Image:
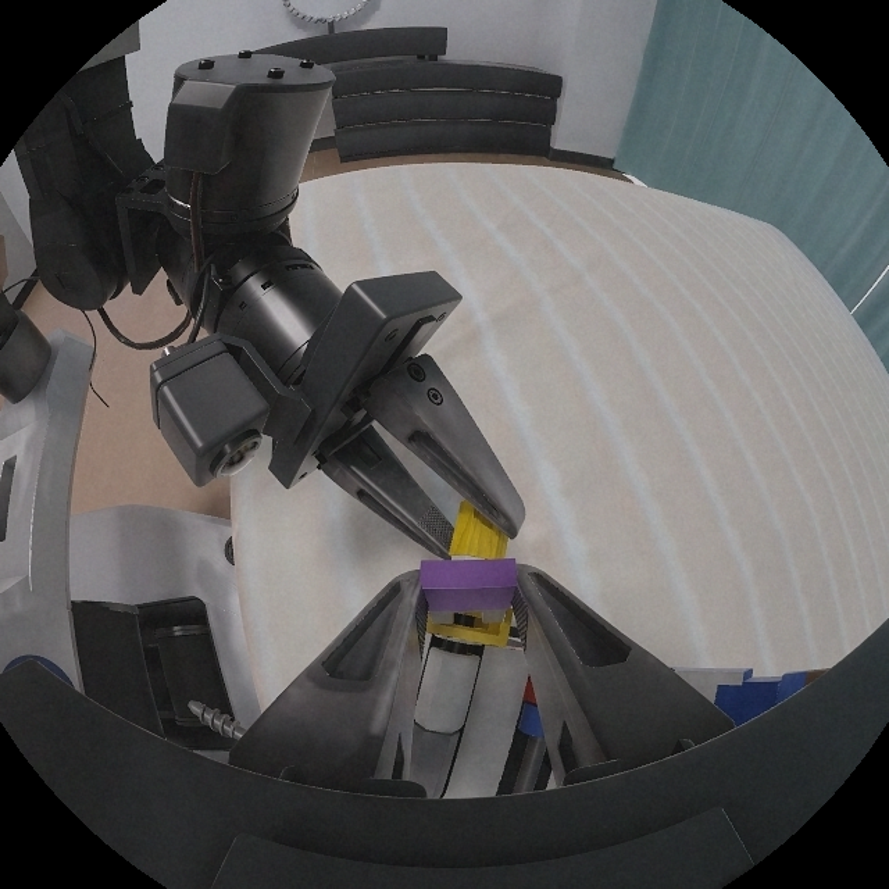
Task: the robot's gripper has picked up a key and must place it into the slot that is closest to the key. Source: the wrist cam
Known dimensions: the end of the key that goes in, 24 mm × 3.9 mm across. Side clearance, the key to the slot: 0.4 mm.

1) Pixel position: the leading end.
[467, 620]
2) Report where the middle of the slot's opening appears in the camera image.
[467, 620]
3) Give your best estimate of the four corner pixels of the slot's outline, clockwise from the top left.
[435, 605], [502, 618], [498, 635], [431, 621]
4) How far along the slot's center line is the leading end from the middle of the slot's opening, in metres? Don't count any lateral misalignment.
Unclear from nearly end-on: about 0.0000 to 0.0070 m. A look from the side would help.
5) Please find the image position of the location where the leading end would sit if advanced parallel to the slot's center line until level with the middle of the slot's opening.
[466, 620]
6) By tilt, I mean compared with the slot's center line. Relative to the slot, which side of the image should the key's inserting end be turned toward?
Left
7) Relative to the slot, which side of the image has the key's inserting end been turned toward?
Right
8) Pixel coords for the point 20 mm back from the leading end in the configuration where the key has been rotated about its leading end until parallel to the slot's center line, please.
[474, 622]
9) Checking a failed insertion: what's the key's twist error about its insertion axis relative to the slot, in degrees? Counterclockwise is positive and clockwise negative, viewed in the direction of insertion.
12°
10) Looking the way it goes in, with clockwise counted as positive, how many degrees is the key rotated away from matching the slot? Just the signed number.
-12
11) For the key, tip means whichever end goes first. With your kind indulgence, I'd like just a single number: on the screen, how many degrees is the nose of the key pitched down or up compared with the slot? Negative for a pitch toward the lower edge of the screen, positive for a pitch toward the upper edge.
-18°
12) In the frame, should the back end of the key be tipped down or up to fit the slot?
down
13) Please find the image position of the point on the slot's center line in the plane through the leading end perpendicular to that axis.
[467, 621]
